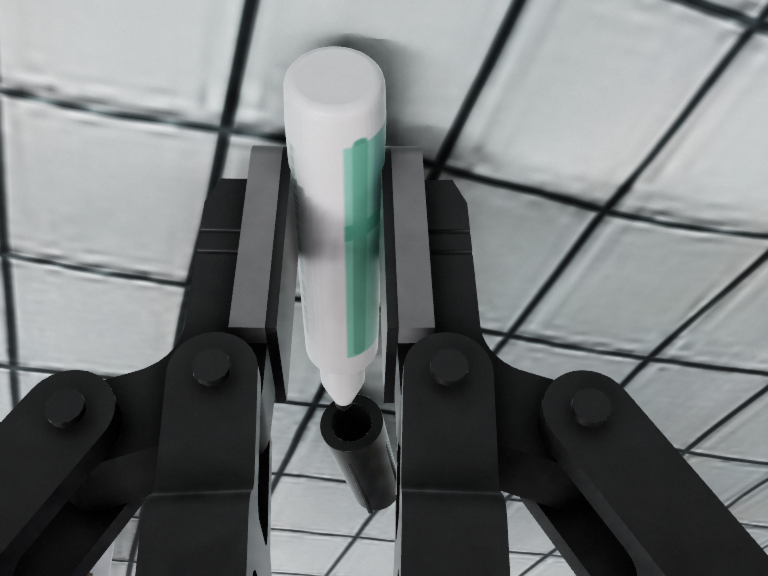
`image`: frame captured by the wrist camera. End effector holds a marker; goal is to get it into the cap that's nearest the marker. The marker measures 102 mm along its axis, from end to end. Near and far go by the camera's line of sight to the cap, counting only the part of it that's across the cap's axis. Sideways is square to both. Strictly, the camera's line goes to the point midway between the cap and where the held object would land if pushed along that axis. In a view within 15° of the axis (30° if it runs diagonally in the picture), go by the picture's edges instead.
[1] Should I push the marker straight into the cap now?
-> Not yet. Tilt the marker's back end 8.8° left and 4.3° to the far side, pivoting on its leading end. Then push it straight in.
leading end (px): (343, 402)
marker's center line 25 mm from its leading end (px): (342, 349)
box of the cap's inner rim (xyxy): [330, 403, 371, 440]
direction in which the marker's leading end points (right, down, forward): [-0.02, 0.56, 0.82]
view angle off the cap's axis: 28.6°
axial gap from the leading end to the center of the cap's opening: 9.9 mm
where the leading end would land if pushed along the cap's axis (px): (350, 421)
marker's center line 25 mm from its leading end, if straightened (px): (322, 348)
